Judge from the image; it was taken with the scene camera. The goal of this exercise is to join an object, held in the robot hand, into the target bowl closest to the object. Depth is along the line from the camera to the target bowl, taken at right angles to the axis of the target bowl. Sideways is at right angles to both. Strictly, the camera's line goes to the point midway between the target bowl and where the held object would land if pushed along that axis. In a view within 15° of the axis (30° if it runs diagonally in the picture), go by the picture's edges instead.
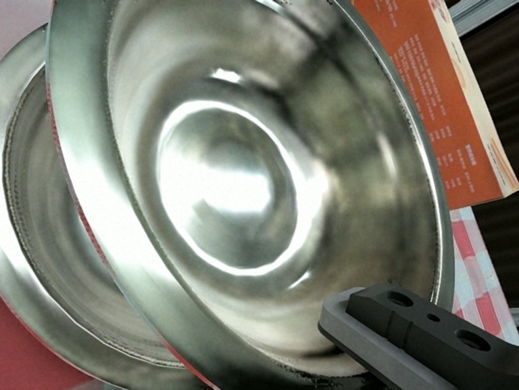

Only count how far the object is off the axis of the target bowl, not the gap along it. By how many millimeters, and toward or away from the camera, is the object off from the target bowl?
6.6 mm away from the camera.

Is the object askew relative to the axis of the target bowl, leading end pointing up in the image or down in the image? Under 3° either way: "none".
none

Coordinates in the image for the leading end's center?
(240, 184)

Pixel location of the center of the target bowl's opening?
(216, 180)

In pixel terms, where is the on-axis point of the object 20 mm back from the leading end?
(276, 165)

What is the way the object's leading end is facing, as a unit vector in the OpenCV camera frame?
[-0.63, 0.29, 0.72]

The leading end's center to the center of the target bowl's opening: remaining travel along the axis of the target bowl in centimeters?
0.22 cm
